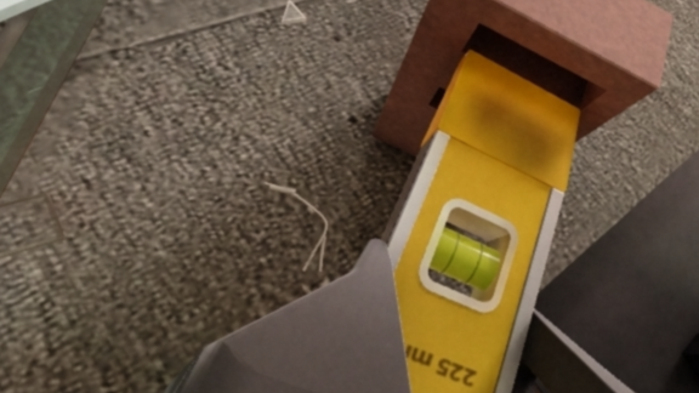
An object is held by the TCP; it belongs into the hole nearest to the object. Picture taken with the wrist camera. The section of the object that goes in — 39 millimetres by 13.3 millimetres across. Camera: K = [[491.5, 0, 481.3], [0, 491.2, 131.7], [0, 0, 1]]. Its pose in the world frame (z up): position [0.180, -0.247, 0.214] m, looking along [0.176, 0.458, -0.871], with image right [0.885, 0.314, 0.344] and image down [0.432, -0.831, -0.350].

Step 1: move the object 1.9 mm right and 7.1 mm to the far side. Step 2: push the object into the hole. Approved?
No. That move goes the wrong way. Turn the object 2.4° counterclockwise, as seen from its back end. Shift the object 1.9 mm right and 7.1 mm to the near side. Then push it straight in.

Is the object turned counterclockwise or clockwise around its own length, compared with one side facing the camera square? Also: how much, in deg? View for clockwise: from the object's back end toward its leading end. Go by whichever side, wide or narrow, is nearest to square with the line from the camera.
16.5° clockwise

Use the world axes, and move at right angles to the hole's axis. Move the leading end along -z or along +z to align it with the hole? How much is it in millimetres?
7.4 mm +z

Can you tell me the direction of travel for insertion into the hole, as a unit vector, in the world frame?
[0.00, 1.00, 0.00]

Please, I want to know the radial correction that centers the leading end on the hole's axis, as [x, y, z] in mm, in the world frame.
[0.1, 0.0, 7.4]

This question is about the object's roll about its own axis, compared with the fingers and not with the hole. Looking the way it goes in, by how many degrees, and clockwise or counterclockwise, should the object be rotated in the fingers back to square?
It should be rotated 2.4° clockwise back to square.

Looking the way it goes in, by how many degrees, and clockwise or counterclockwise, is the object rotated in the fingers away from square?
It's rotated 2.4° counterclockwise away from square.

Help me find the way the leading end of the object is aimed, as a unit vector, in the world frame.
[0.00, 1.00, 0.00]
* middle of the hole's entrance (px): [532, 70]
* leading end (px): [520, 85]
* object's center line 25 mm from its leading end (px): [496, 154]
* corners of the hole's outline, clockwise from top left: [479, 22], [607, 90], [579, 111], [461, 51]
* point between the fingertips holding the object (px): [443, 293]
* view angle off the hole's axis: 54.0°
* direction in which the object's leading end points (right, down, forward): [0.31, -0.83, 0.46]
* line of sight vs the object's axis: 55.9°
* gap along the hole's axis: 1.4 mm
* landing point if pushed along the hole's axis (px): [522, 81]
